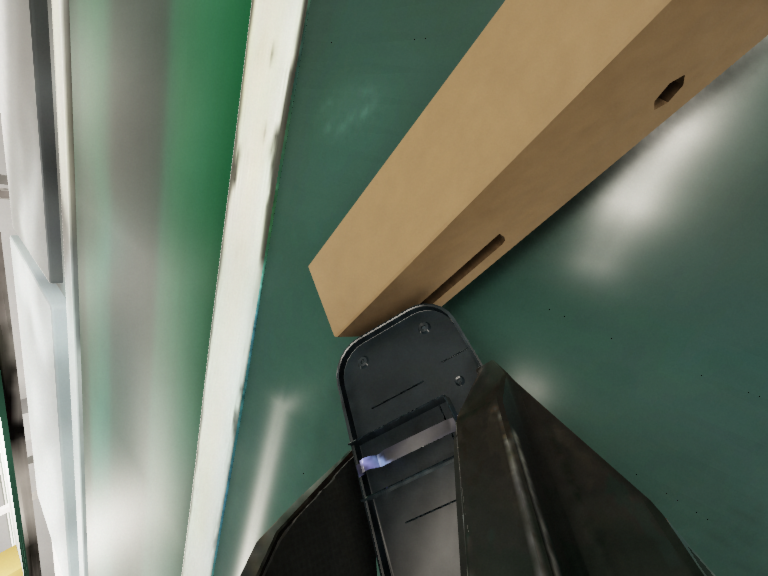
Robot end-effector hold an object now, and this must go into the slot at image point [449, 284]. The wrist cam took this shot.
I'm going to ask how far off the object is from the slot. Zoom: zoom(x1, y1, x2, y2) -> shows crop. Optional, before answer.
zoom(140, 110, 530, 500)
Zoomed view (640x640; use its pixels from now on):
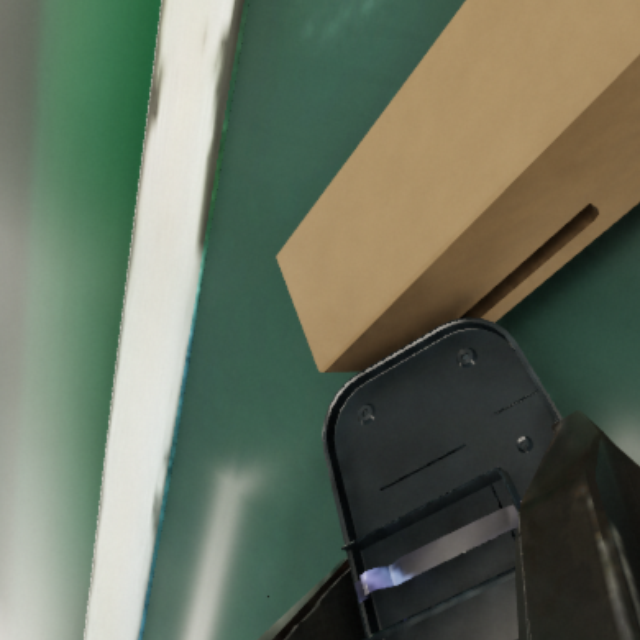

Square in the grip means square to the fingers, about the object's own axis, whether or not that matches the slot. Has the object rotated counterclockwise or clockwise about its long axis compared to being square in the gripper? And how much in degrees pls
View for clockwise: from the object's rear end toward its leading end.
Clockwise, 15°

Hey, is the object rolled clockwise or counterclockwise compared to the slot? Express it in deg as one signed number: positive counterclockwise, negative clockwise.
-24

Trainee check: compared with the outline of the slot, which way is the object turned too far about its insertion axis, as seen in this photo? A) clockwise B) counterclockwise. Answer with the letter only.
A

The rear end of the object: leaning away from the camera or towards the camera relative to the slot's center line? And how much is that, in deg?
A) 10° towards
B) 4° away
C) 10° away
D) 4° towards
A

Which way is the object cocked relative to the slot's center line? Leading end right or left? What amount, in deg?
Right, 2°

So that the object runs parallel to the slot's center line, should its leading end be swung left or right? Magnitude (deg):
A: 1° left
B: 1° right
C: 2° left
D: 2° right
C

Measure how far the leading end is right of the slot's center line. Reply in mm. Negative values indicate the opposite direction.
-24.6

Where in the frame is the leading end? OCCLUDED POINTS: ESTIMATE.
[401, 353]

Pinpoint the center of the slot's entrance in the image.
[507, 285]

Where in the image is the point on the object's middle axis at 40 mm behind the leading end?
[490, 576]

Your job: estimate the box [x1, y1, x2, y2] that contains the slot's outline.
[430, 203, 598, 347]

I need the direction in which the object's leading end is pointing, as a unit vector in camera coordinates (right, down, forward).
[-0.31, -0.71, 0.63]

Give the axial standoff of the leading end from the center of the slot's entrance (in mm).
1.8 mm

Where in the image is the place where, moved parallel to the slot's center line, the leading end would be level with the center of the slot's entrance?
[397, 346]

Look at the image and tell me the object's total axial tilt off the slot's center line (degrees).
10°
